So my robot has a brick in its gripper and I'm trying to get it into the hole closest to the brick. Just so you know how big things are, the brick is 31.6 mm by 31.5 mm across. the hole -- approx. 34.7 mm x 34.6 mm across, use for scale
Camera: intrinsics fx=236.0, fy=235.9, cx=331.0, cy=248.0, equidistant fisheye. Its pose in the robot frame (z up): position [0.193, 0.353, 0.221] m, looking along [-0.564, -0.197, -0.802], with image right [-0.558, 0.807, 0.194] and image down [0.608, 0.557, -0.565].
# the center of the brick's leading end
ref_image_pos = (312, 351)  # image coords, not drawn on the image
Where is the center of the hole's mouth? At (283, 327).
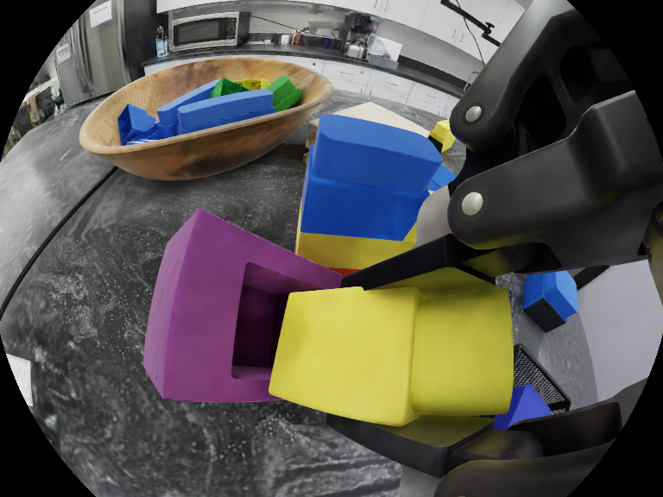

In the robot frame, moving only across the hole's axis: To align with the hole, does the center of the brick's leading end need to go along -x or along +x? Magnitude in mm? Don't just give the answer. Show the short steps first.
Move down in the image ≈ -7.4 mm, along [0.80, 0.56, -0.22]
Move farther from the camera ≈ -9.0 mm, along [-0.56, 0.54, -0.63]
x: -7.4 × 0.8 + -9.0 × -0.56 = -0.9 mm
So: -x, 0.9 mm
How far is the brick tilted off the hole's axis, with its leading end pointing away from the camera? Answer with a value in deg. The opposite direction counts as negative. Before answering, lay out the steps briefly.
If it were straight, the brick would be seen about 47° from end-on
It's seen about 50° from end-on
Its rear end leans 50 - 47 = 3° farther from the camera, so its leading end points closer to the camera
So: -3
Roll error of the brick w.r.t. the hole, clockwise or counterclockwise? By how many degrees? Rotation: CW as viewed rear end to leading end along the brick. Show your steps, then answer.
Across its leading end, its midline runs from (304, 396) to (320, 307)
Matched to the hole, that would run from (308, 396) to (316, 305)
So it's rolled about 8° clockwise
So: clockwise, 8°
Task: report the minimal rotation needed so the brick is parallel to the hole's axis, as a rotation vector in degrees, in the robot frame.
[3, 1, 0]
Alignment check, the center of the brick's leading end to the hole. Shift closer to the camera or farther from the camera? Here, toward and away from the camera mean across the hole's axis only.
closer
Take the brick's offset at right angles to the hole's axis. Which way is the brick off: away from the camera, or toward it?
away
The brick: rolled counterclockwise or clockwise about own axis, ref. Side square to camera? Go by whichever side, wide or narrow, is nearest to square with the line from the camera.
clockwise
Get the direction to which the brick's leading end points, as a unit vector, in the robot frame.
[0.24, -0.67, -0.71]
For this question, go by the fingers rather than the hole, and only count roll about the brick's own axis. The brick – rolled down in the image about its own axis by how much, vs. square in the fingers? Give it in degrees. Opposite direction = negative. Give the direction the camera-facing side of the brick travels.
-6
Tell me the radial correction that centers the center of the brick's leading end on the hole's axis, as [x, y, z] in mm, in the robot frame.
[-0.9, -9.1, 7.3]
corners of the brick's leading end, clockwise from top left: (289, 291), (344, 319), (332, 397), (267, 394)
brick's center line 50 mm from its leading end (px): (475, 355)
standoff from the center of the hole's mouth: 4.7 mm
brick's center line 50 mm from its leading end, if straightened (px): (474, 350)
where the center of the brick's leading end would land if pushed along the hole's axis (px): (302, 350)
